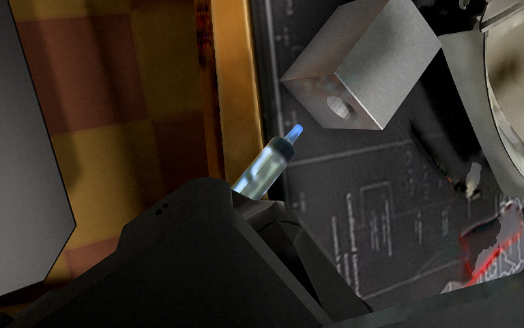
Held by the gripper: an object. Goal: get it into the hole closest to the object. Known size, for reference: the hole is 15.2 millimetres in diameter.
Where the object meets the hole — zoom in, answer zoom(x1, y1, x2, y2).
zoom(220, 40, 420, 240)
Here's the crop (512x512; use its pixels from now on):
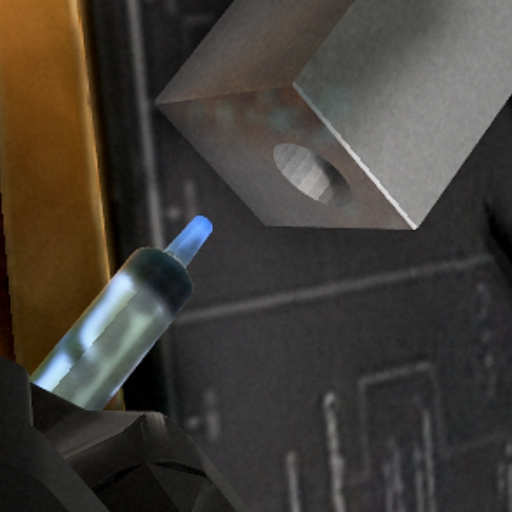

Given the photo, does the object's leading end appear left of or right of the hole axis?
left

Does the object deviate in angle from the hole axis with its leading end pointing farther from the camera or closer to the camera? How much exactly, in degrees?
13 degrees farther

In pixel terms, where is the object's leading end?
(204, 222)

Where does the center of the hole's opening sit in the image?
(312, 175)

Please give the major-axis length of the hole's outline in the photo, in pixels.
94

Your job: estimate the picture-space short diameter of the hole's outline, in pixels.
40

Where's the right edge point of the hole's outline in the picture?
(350, 203)

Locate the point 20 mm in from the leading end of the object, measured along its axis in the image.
(135, 307)

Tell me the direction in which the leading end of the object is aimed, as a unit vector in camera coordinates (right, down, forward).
[0.57, -0.69, 0.46]

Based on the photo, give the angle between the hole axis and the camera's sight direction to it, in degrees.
65

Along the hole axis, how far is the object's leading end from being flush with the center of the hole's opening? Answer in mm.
17.8 mm

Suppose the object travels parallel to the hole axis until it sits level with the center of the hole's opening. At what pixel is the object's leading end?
(266, 140)

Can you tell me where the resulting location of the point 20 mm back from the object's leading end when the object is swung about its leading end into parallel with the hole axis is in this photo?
(131, 318)
